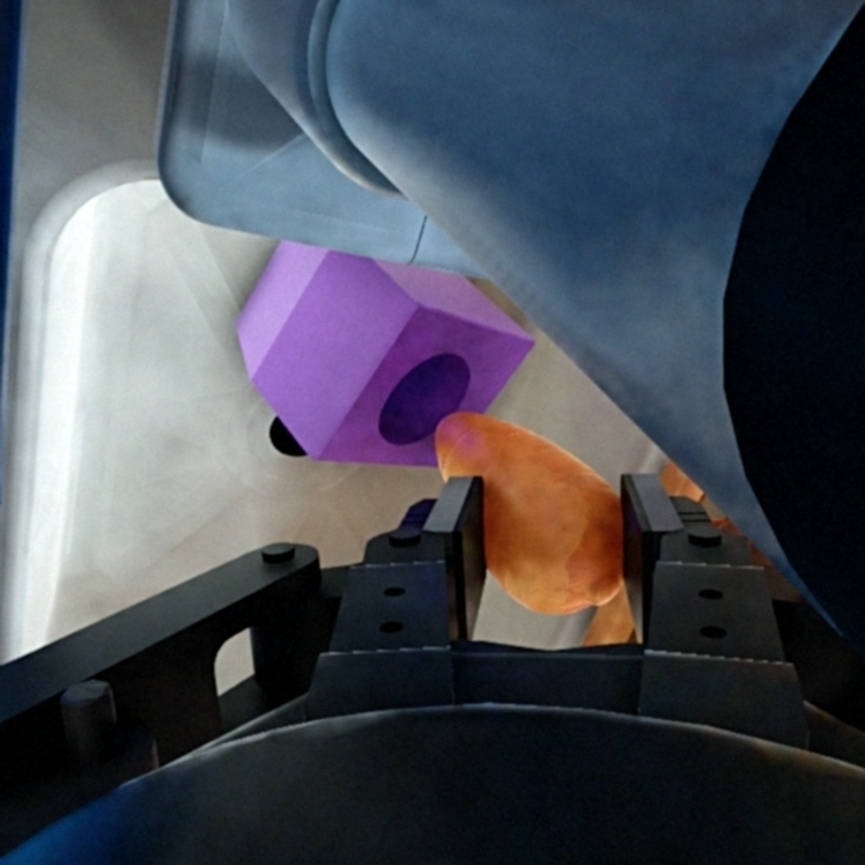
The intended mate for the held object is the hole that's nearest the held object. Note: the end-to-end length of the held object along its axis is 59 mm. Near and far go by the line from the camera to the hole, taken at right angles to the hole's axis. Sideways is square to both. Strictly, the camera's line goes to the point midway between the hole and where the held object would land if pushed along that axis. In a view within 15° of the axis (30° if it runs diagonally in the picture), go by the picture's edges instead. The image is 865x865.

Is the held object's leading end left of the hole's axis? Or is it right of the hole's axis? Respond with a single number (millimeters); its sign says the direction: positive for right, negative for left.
0
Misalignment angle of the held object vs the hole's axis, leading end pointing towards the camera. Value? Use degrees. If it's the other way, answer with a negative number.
-8
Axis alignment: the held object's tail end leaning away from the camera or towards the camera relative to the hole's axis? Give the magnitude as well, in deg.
8 deg towards
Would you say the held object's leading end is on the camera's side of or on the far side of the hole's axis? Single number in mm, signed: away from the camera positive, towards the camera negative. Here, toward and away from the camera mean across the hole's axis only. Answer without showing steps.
11
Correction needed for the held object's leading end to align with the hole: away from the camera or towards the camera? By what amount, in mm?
11 mm towards
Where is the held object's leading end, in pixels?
[448, 421]
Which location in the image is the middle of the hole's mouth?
[426, 400]
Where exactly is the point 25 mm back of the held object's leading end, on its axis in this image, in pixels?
[509, 485]
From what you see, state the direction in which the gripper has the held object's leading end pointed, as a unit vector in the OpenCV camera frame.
[-0.53, -0.59, 0.61]
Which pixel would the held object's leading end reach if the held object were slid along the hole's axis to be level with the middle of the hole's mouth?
[444, 416]
